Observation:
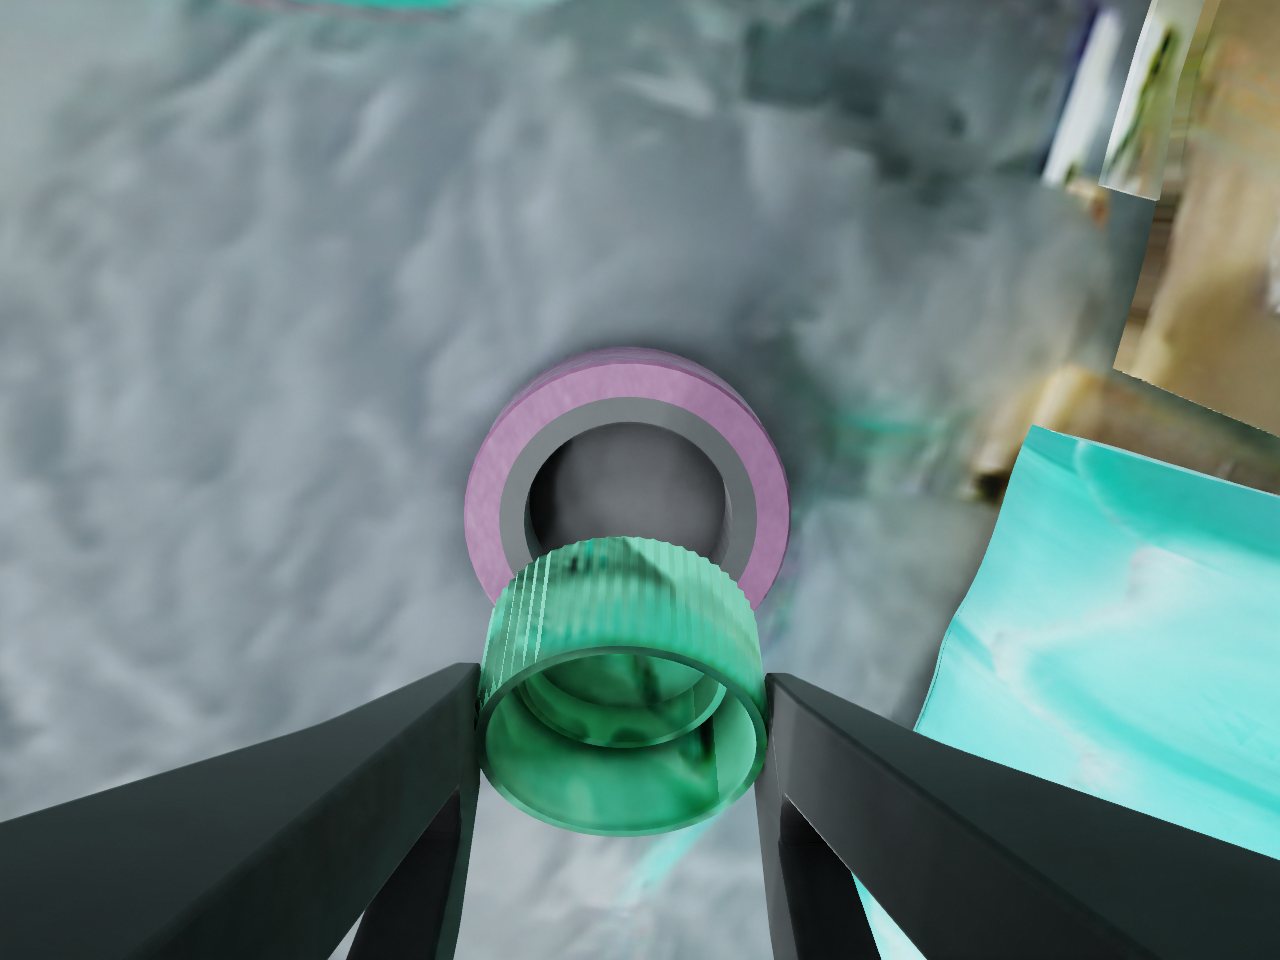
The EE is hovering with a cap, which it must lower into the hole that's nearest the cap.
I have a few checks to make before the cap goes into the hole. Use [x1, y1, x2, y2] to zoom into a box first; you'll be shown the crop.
[330, 310, 870, 850]
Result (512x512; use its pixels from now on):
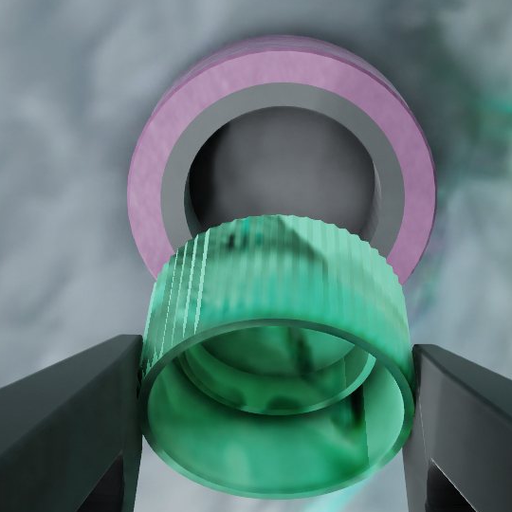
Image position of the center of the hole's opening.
x=283, y=202
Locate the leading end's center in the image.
x=278, y=307
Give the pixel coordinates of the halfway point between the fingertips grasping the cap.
x=275, y=388
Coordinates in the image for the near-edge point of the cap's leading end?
x=273, y=208
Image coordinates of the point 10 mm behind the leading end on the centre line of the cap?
x=276, y=368
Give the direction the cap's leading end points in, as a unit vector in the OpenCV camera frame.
[0.00, -0.58, 0.82]
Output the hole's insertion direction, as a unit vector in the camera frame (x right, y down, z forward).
[-0.03, -0.29, 0.96]
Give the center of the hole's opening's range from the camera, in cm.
15.6 cm
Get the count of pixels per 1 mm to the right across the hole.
5.8
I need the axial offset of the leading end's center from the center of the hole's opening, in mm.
43.7
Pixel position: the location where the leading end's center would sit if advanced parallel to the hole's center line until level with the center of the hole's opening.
x=275, y=195
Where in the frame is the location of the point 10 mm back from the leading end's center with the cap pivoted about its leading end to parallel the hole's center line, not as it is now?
x=278, y=345
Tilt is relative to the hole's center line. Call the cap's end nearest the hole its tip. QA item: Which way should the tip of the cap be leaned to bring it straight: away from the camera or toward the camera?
The tip should be leaned 18.7° away from the camera.
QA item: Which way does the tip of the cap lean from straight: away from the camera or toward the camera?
The tip leans 18.7° toward the camera.
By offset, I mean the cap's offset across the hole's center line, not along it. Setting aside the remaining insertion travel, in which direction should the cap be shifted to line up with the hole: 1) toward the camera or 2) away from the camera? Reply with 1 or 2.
2
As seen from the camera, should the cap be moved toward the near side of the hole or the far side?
far
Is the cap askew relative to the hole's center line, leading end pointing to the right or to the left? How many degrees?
1.8° right
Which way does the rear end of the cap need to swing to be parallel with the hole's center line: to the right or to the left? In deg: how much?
1.8° right
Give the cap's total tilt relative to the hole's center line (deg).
18.8
